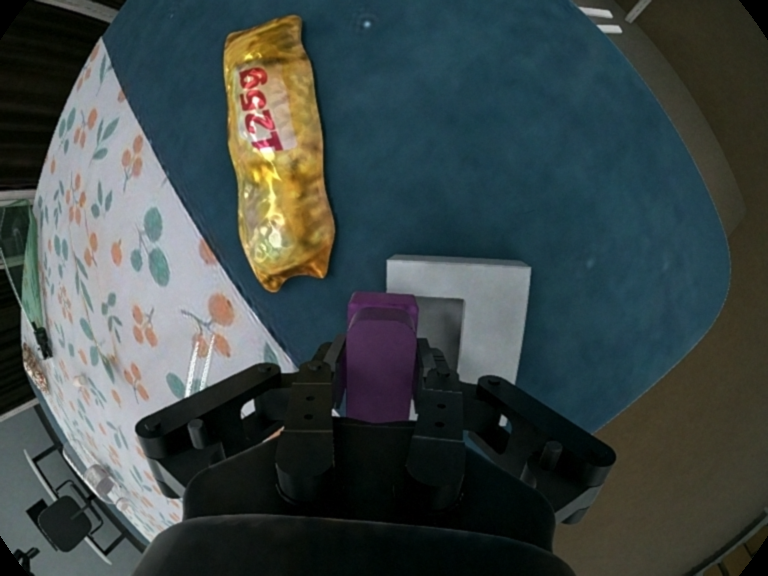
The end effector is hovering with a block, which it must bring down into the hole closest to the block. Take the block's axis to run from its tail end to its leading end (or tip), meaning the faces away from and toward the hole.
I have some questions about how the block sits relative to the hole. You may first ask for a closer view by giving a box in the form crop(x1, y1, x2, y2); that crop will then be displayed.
crop(270, 160, 520, 410)
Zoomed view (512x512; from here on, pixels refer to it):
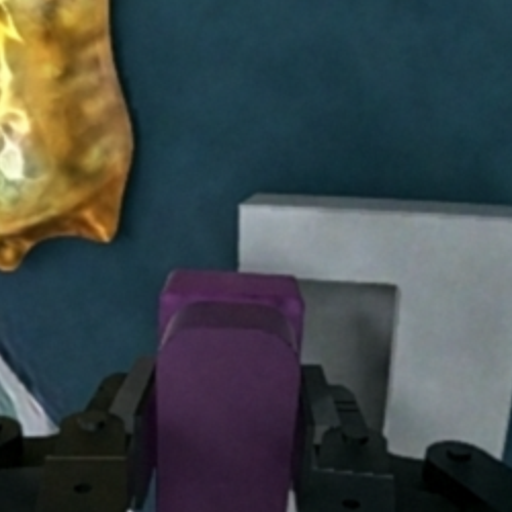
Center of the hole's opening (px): [332, 395]
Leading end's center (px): [228, 390]
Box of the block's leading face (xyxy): [166, 268, 298, 494]
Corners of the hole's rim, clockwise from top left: [276, 277], [401, 284], [379, 498], [269, 488]
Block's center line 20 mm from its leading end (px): [226, 426]
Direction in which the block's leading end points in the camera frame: [0.02, -0.23, 0.97]
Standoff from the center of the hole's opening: 11.8 mm
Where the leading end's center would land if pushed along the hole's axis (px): [237, 373]
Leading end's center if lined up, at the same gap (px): [329, 413]
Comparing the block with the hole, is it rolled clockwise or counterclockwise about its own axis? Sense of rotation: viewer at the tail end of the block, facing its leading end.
Clockwise
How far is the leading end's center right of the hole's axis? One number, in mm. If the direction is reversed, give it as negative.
-26.3
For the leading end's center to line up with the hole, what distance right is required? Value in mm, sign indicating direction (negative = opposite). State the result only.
26.3
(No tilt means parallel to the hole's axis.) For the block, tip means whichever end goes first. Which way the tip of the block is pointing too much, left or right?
It points too much to the left.
